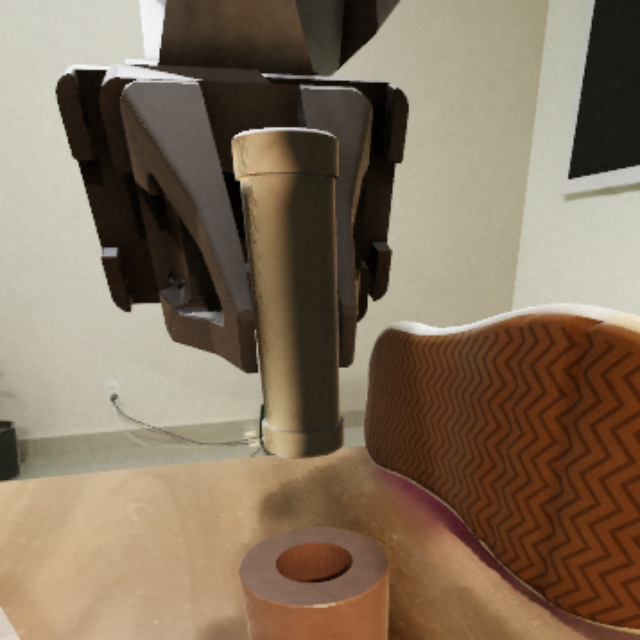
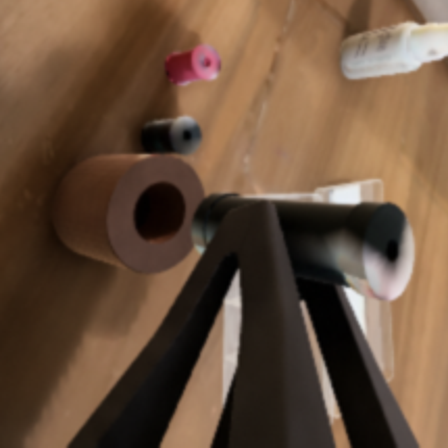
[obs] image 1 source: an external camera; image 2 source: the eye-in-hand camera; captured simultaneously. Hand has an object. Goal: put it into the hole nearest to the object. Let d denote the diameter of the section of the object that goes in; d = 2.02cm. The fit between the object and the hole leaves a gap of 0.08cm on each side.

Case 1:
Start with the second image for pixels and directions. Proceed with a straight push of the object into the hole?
No. Move the object 1.7 mm up in the image. Then push it straight in.
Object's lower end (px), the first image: (304, 445)
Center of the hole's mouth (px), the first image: (314, 561)
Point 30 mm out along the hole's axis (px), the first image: (307, 461)
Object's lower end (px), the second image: (216, 225)
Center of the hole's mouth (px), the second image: (160, 212)
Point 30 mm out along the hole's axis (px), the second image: (211, 219)
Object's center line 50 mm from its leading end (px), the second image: (347, 244)
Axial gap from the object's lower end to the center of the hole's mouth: 33.6 mm
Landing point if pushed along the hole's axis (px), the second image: (159, 216)
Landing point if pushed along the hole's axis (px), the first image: (312, 558)
